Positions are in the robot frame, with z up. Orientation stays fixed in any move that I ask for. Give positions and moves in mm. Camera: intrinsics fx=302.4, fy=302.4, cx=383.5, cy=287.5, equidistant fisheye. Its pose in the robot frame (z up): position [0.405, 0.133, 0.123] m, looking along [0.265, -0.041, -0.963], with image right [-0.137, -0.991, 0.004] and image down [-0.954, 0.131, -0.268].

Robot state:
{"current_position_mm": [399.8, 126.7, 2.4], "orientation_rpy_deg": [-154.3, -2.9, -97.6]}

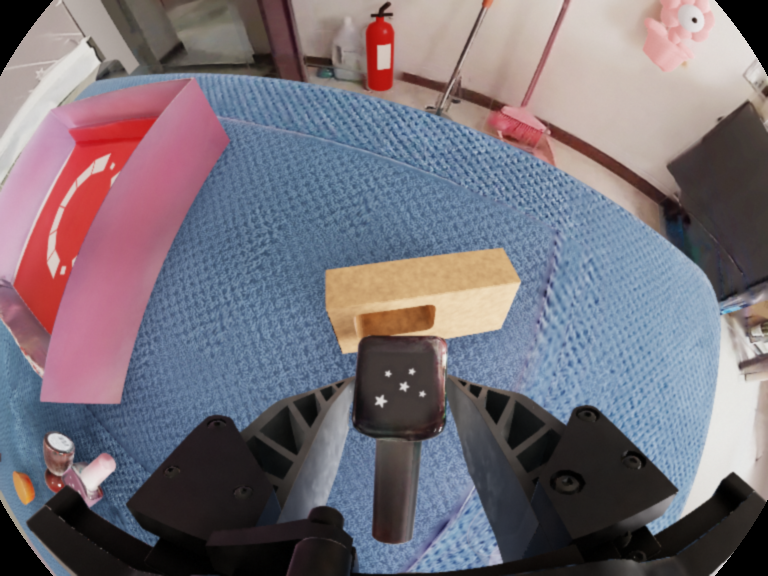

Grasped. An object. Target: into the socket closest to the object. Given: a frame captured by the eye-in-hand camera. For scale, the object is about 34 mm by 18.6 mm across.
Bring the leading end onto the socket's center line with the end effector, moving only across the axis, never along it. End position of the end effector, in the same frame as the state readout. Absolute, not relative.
[398.0, 128.5, -1.5]
